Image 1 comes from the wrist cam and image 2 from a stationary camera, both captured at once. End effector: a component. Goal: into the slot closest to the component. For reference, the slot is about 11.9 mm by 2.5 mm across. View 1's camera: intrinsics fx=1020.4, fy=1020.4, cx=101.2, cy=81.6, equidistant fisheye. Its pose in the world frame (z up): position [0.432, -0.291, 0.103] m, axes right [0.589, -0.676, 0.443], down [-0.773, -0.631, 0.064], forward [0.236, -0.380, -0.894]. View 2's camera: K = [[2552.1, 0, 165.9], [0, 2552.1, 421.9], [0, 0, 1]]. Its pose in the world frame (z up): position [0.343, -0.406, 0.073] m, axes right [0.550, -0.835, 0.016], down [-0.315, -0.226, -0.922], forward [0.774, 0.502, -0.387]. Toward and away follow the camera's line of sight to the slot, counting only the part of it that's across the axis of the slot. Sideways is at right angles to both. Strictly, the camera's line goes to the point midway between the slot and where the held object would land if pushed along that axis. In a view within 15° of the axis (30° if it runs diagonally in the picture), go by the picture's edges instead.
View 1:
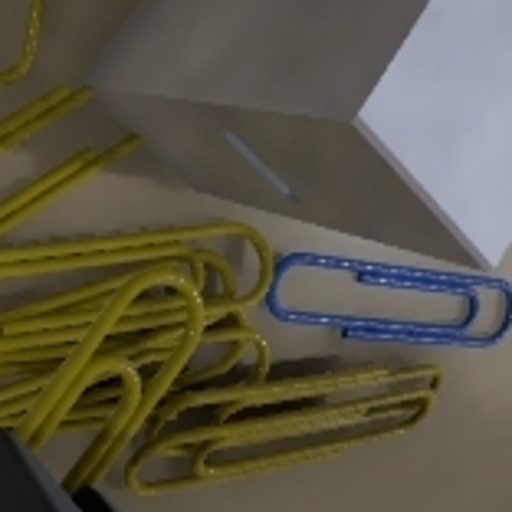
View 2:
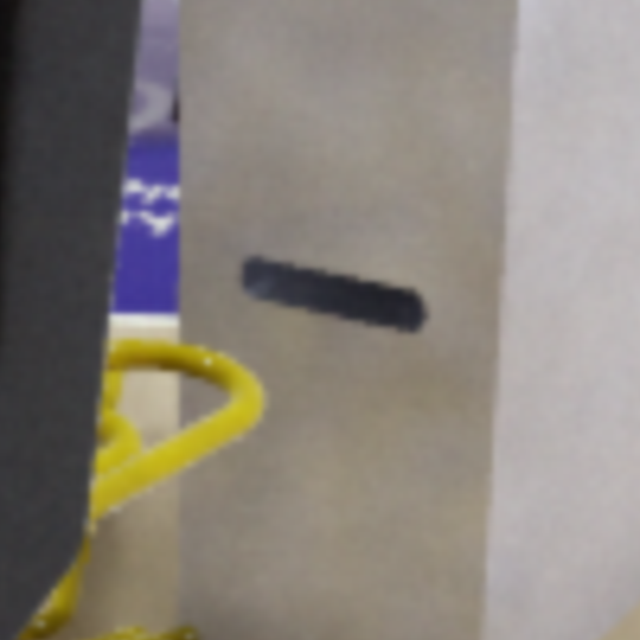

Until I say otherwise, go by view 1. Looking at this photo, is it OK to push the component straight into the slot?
Not yet. Twist the component 5.3 deg anticlockwise, as seen from its rear end. Then guide it straight in.
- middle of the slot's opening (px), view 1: x=261, y=166
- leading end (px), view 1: x=188, y=276
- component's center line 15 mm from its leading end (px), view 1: x=92, y=409
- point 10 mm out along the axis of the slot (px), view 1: x=200, y=252
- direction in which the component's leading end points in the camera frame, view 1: [0.59, -0.77, 0.25]
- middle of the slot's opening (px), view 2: x=331, y=294
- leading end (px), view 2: x=213, y=360
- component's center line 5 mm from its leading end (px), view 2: x=158, y=389
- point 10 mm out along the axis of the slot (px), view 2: x=234, y=347
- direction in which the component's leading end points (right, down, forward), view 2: [0.55, -0.30, 0.78]
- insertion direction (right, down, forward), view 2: [0.55, -0.32, 0.77]
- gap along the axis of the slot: 12.5 mm
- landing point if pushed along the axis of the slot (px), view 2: x=336, y=292
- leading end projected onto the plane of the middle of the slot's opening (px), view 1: x=263, y=168
